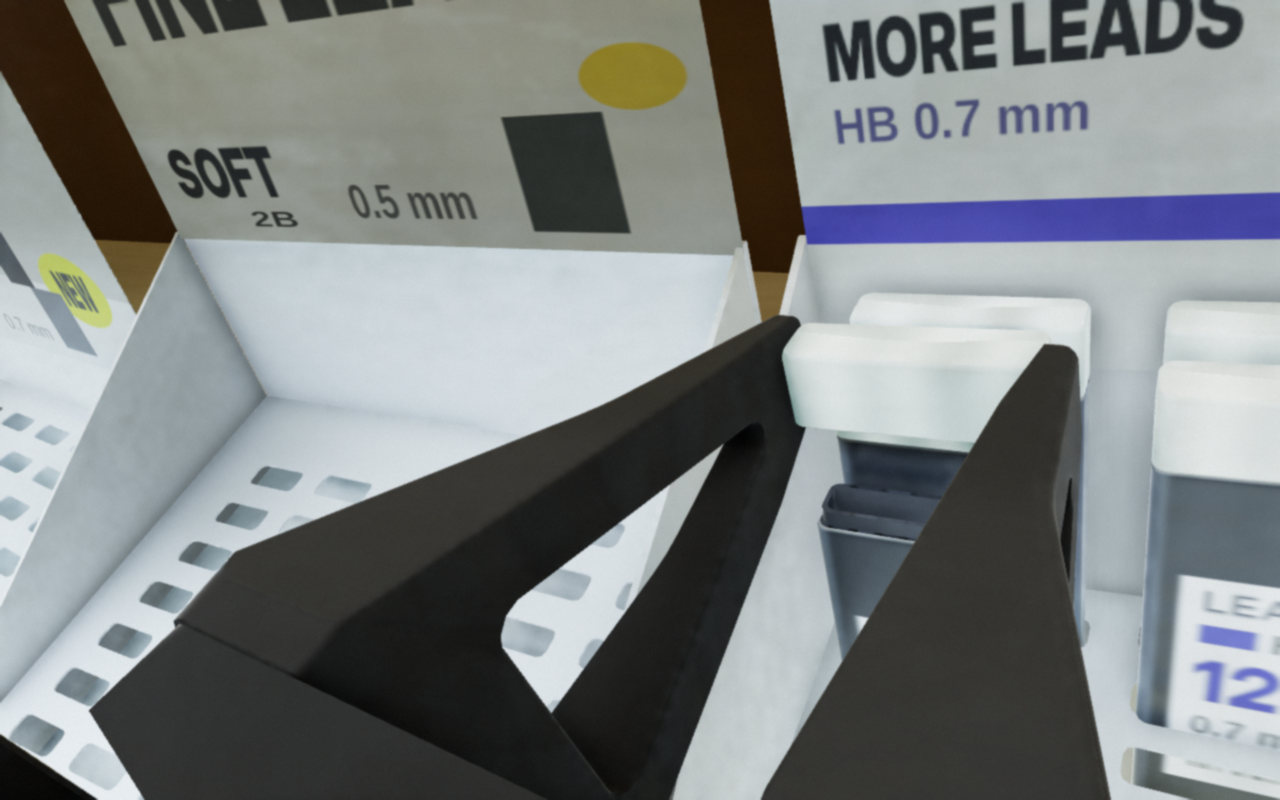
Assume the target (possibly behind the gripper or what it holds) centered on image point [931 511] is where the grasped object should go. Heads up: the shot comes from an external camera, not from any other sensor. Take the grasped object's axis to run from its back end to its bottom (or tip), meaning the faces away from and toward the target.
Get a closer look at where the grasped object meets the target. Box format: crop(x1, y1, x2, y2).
crop(670, 240, 1130, 700)
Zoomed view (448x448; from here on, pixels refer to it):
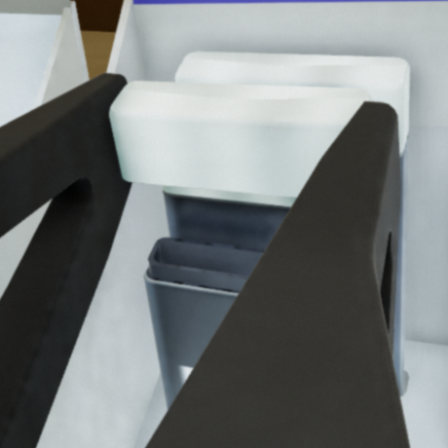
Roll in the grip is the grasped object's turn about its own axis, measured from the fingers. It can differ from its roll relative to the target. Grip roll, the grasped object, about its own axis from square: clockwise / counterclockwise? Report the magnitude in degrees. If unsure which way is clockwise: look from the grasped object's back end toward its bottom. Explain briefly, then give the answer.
Across its bottom, its midline runs from [128, 165] to [372, 184]
Square in the fingers, that would run from [133, 157] to [369, 193]
So it's rolled about 6° counterclockwise
Answer: 6° counterclockwise
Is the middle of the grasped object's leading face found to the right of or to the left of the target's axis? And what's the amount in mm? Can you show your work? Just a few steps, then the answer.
Bottom at [242, 174], target at [254, 264]
Gap along the axis ≈ 15.9 mm
Pushed straight on, it lands at [250, 263]
Its miss has a component of 4.1 px left
Scale that way ≈ 7.36 px/mm
Offset = 4.1 / 7.36 = 0.6 mm
Answer: 0.6 mm left
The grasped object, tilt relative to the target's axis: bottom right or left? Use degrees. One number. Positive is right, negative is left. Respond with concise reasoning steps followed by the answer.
Bottom at [242, 174]
10 mm back along its center line: [235, 112]
If it were straight, that would be at [237, 111]
The difference has a component of 2.3 px left
At about 8.18 px/mm, that's 2.3 / 8.18 = 0.3 mm
Its back end leans asin(0.3 / 10) = 2° that way, so its bottom points right
Answer: +2
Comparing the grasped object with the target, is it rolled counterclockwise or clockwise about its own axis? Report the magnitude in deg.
1° counterclockwise
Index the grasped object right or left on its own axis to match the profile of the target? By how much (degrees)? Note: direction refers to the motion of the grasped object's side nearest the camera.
1° left
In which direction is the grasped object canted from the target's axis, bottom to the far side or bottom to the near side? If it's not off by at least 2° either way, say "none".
none
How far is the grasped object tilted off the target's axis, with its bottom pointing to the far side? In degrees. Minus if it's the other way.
+1
